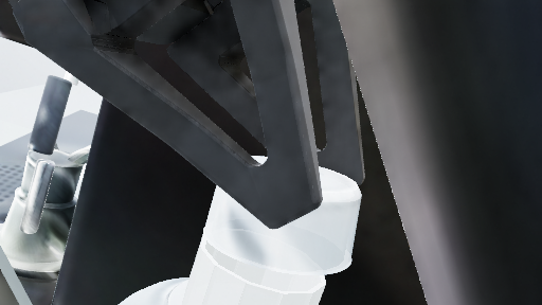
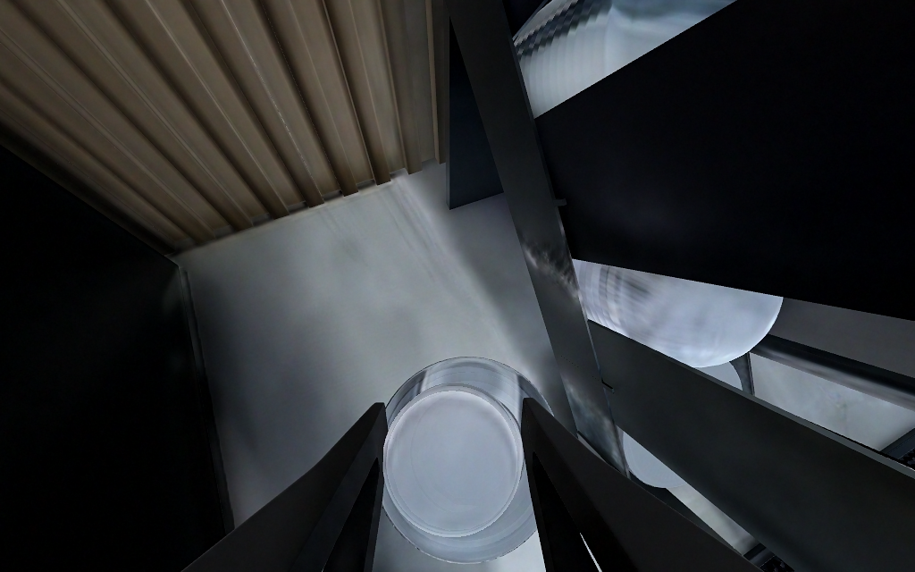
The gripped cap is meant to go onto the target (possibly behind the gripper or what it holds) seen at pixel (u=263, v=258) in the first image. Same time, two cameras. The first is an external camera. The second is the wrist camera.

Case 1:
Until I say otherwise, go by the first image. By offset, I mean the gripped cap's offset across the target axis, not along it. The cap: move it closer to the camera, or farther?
Closer
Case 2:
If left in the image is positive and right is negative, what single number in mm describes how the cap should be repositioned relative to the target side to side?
+2 mm
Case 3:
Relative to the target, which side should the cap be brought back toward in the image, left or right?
Left
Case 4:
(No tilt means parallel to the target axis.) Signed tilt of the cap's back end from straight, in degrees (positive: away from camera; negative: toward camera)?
+1.6°
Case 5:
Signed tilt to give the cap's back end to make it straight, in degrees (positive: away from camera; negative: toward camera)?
-1.6°
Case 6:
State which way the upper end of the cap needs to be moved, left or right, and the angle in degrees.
Right, 7.5 degrees
